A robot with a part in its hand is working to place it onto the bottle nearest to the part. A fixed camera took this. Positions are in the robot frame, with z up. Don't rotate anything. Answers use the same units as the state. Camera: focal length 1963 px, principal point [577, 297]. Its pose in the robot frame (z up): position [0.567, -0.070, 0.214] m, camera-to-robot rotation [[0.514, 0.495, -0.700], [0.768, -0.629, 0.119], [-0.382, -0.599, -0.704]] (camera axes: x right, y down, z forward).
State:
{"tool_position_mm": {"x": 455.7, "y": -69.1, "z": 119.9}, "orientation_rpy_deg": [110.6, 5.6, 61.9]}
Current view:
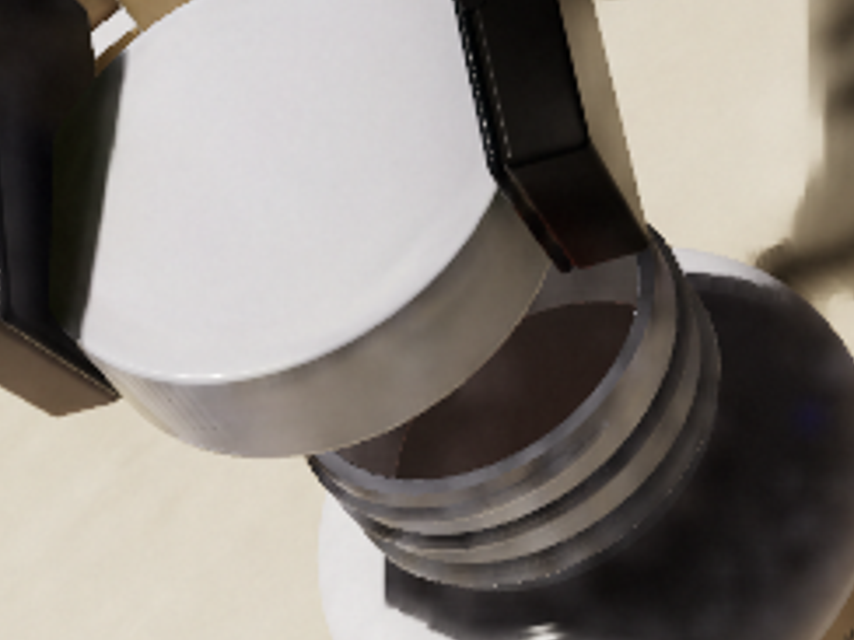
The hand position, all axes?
{"x": 455.7, "y": -69.1, "z": 119.9}

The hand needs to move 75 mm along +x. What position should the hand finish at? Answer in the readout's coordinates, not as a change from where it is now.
{"x": 530.7, "y": -69.1, "z": 119.9}
